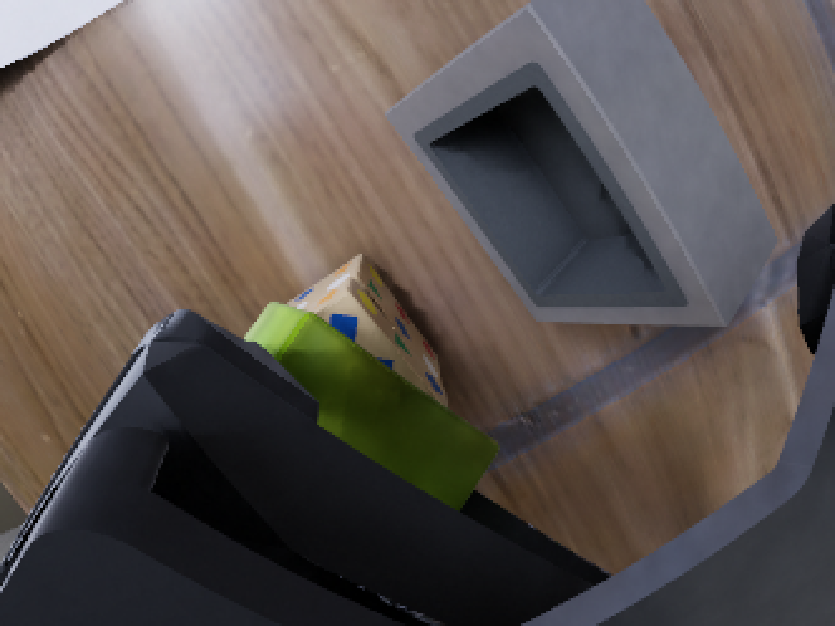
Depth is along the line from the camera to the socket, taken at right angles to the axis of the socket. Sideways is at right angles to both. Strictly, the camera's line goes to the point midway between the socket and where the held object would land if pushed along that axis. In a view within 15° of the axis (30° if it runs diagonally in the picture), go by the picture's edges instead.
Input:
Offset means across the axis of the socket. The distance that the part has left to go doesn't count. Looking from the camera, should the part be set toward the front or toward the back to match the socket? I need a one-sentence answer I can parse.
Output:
It should be set toward the front.
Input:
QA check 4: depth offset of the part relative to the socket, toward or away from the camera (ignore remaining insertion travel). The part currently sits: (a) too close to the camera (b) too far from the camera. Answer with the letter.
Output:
b
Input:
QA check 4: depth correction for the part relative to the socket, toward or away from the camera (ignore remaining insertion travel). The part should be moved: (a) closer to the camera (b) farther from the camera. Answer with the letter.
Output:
a
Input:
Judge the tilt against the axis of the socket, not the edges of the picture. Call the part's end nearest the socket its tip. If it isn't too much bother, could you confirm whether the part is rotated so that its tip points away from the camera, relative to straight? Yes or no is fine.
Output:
No
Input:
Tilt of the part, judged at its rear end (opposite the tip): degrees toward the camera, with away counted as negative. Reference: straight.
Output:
-7°
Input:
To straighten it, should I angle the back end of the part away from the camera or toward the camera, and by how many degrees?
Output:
Toward the camera, 7 degrees
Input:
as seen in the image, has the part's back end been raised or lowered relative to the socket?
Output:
it's been lowered.
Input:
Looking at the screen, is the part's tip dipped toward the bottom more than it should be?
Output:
No
